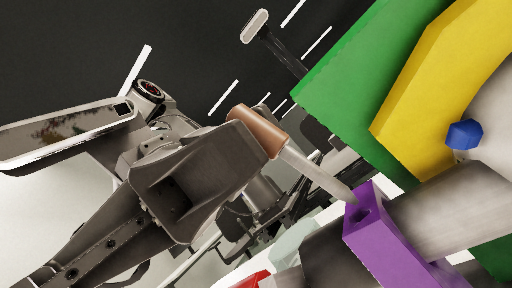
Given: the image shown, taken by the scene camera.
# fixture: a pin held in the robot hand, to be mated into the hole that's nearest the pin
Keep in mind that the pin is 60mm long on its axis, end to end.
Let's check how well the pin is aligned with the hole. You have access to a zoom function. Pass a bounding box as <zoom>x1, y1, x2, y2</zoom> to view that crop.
<zoom>270, 110, 400, 240</zoom>
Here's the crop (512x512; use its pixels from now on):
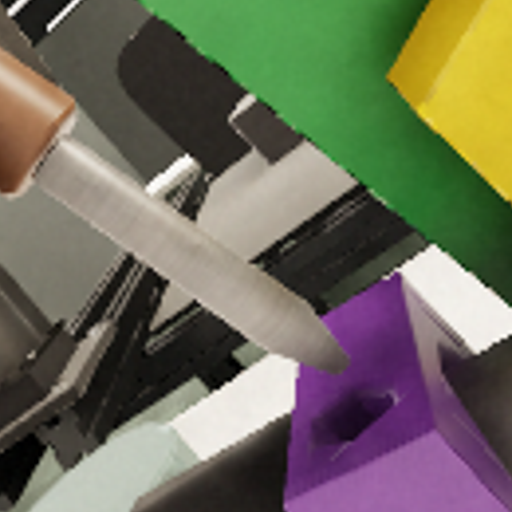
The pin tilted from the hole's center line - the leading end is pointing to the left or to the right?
Right
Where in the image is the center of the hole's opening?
x=351, y=411
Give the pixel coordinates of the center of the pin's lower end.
x=344, y=367
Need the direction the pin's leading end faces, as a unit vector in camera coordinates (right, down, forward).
[0.79, 0.58, -0.22]
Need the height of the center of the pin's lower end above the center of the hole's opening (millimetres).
2.4
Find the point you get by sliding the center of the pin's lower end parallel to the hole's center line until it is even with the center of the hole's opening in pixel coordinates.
x=362, y=388
